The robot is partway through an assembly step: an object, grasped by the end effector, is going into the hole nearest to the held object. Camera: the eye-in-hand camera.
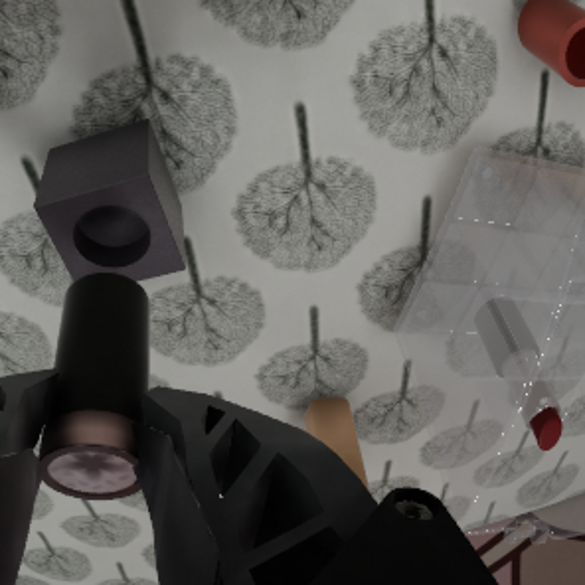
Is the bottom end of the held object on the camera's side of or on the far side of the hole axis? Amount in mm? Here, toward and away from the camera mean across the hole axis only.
camera's side, 4.6 mm

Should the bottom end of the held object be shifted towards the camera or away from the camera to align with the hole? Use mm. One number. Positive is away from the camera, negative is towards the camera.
4.6

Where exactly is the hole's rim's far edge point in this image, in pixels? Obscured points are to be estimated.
(109, 267)

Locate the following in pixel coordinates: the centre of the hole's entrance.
(111, 237)

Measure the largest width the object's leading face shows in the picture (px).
86 px

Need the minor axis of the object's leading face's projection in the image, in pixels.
61 px

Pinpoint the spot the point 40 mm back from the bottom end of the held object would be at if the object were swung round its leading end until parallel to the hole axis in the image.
(93, 448)

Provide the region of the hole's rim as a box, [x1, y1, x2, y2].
[72, 205, 150, 267]

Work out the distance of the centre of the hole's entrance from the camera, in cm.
17.0 cm

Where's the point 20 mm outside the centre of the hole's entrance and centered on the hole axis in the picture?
(107, 285)
